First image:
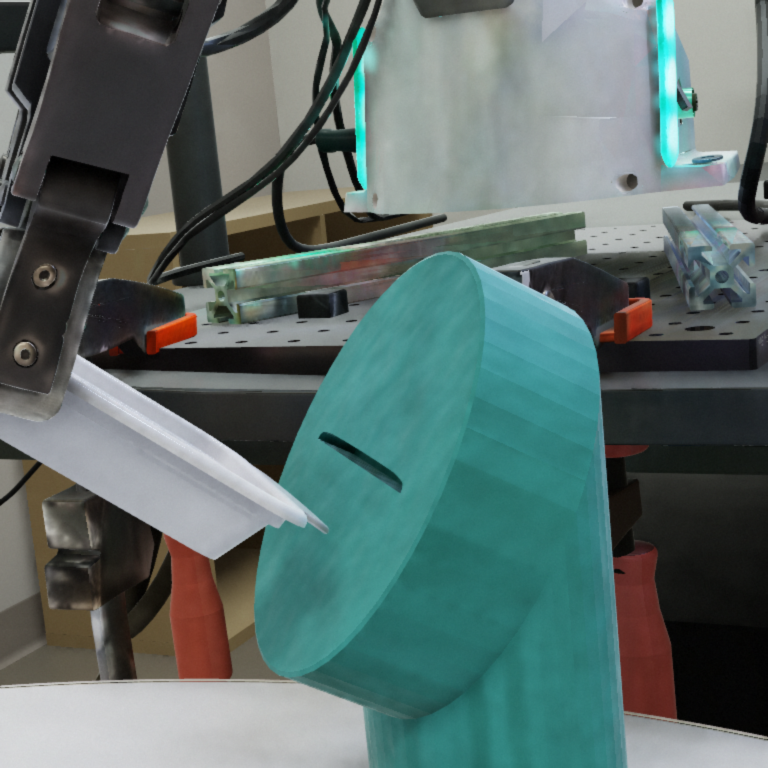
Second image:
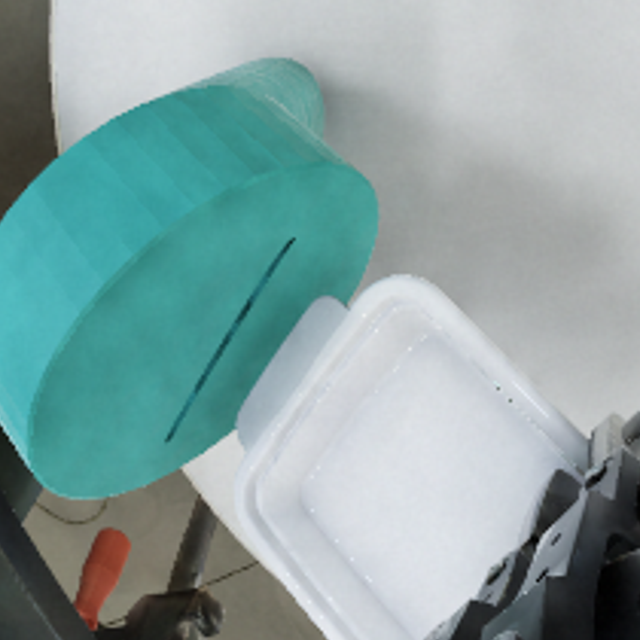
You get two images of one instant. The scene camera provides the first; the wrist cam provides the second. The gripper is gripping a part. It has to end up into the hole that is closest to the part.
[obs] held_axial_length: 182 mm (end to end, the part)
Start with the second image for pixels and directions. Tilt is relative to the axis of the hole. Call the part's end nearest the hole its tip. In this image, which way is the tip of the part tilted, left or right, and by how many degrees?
Right, 5 degrees

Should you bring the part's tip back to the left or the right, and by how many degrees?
The left, 5°

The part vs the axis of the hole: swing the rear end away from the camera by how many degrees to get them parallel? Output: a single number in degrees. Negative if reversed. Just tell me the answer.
7

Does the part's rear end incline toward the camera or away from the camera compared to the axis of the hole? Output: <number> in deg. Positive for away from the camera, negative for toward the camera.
-7

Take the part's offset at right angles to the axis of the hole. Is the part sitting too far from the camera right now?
Yes

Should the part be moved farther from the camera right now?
No

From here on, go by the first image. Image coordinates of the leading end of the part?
[308, 513]

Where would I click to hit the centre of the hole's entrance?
[358, 457]

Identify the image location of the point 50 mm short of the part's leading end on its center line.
[150, 418]

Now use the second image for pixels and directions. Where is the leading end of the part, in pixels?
[273, 357]

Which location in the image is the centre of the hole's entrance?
[220, 350]

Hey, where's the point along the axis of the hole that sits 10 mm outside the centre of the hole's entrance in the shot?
[243, 375]

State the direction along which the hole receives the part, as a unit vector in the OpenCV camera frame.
[-0.72, -0.65, 0.22]

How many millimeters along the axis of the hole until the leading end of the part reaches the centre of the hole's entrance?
6 mm

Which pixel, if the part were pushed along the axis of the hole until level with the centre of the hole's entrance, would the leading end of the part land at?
[260, 343]

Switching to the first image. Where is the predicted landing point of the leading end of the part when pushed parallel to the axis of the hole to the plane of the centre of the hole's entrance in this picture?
[328, 521]

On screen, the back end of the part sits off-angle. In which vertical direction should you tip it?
Down

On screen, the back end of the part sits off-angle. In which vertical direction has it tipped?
Up
